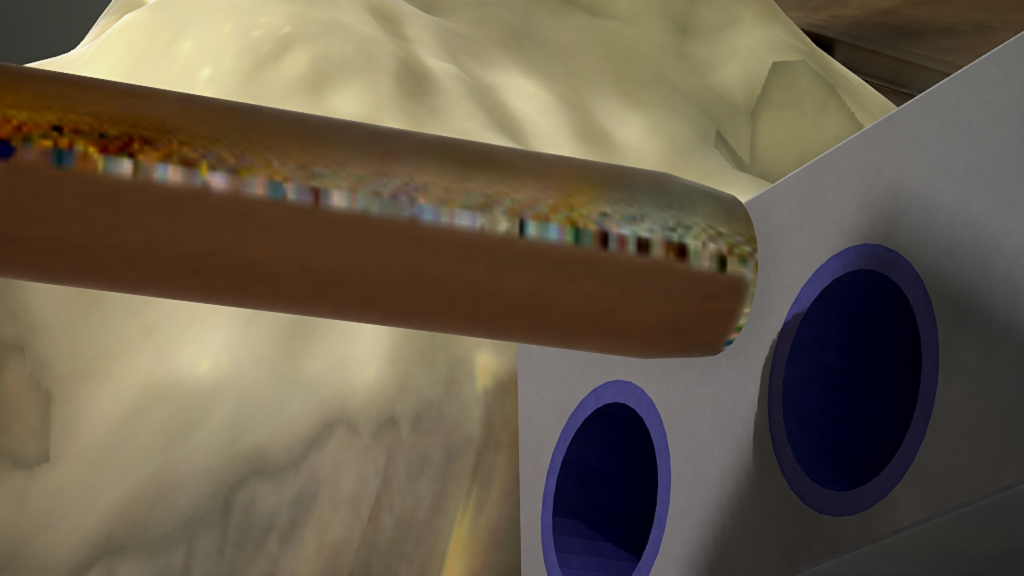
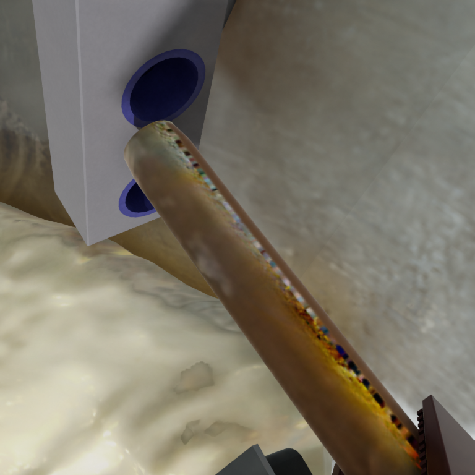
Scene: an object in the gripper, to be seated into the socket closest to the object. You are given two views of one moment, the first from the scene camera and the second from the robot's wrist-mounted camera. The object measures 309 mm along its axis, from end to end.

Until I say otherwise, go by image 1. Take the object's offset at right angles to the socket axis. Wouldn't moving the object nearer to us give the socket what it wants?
Yes

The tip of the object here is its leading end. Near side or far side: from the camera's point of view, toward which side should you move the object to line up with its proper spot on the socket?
Near side

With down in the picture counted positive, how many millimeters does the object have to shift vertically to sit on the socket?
11.2 mm

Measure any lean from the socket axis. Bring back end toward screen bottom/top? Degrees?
Toward screen top, 3°
